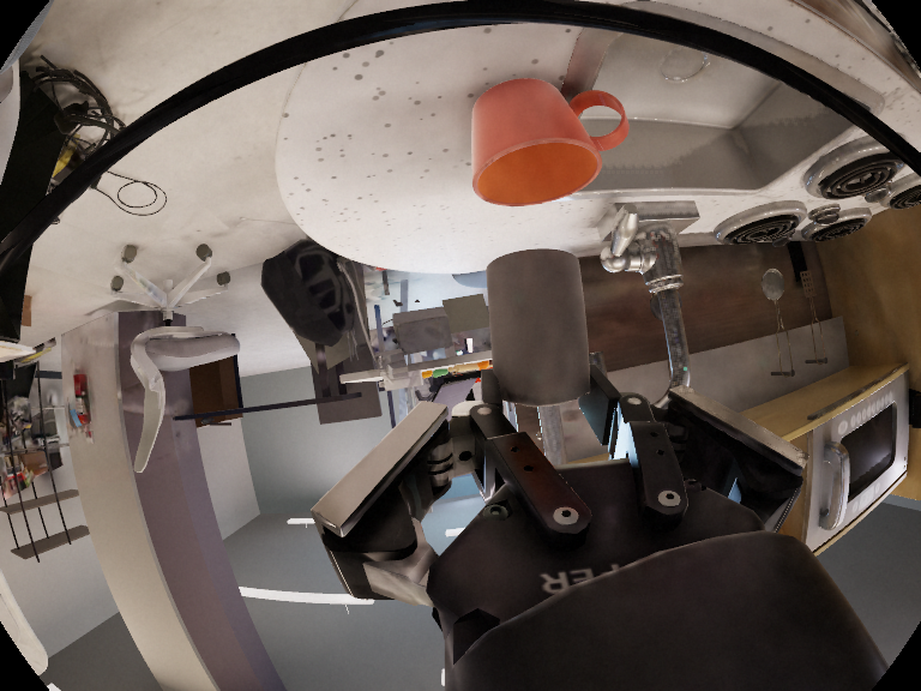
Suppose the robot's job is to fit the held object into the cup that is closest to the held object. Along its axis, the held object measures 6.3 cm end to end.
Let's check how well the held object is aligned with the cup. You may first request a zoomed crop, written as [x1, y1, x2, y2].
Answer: [270, 50, 740, 520]
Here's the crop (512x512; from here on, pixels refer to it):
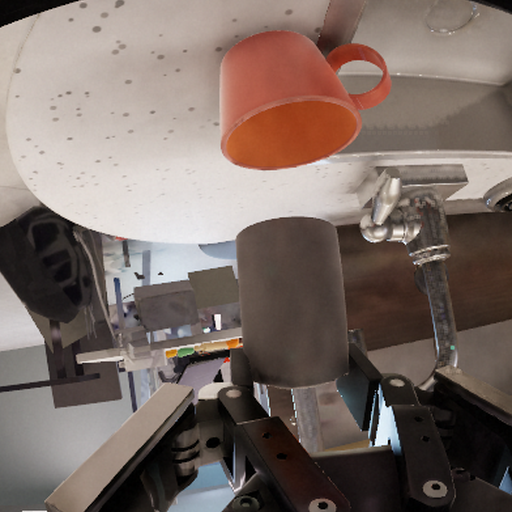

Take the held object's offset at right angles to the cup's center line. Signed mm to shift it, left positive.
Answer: -12 mm

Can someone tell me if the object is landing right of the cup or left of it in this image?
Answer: It's landing left of it.

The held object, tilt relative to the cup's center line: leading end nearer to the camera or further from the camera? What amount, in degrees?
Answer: 5° further

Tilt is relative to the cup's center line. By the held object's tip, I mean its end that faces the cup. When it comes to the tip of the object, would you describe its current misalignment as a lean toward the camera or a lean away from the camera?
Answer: Away

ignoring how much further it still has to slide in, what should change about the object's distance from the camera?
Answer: make it closer

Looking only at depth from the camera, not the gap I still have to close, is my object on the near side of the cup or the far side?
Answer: It's on the far side.
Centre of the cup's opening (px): [292, 139]
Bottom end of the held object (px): [286, 235]
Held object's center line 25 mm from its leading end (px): [291, 293]
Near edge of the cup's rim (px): [285, 104]
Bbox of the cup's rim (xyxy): [227, 102, 356, 168]
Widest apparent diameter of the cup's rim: 133 px
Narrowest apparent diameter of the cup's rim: 62 px
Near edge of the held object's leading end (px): [280, 216]
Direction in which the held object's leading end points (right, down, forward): [-0.05, -0.99, 0.14]
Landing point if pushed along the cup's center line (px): [269, 163]
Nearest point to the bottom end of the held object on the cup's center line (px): [312, 217]
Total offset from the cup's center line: 22 mm
